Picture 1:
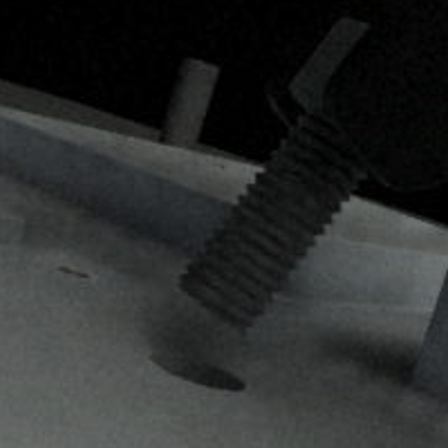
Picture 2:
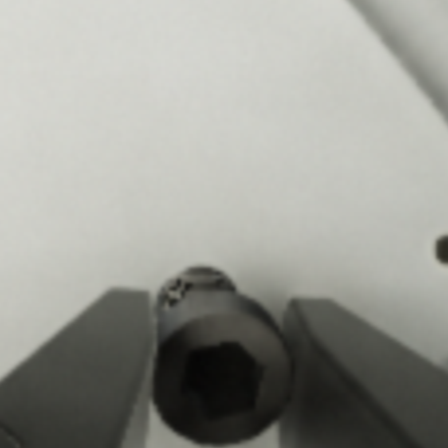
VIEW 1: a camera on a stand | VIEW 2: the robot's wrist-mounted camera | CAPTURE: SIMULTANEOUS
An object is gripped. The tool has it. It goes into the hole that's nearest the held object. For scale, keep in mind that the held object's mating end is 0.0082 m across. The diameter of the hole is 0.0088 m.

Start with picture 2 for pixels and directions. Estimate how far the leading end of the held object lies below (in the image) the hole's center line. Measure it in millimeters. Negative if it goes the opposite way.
-0.5
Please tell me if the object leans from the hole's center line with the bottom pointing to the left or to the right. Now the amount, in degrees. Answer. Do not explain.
1° right
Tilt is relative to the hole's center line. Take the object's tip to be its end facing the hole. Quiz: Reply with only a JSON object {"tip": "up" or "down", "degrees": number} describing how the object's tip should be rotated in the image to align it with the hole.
{"tip": "down", "degrees": 21}
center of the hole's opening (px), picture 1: x=197, y=370
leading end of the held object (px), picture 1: x=210, y=308
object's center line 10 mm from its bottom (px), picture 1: x=277, y=219
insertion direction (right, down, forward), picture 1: [-0.30, 0.95, 0.09]
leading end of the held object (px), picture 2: x=200, y=300
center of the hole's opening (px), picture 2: x=194, y=309
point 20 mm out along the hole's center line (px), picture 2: x=210, y=290
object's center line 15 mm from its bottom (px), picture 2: x=210, y=339
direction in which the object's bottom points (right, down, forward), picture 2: [0.05, -0.12, 0.99]
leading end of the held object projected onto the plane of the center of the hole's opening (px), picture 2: x=196, y=305
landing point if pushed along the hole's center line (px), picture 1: x=191, y=368
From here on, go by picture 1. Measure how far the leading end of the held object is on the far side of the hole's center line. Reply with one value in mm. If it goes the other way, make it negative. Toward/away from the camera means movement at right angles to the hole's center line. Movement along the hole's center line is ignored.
0.0
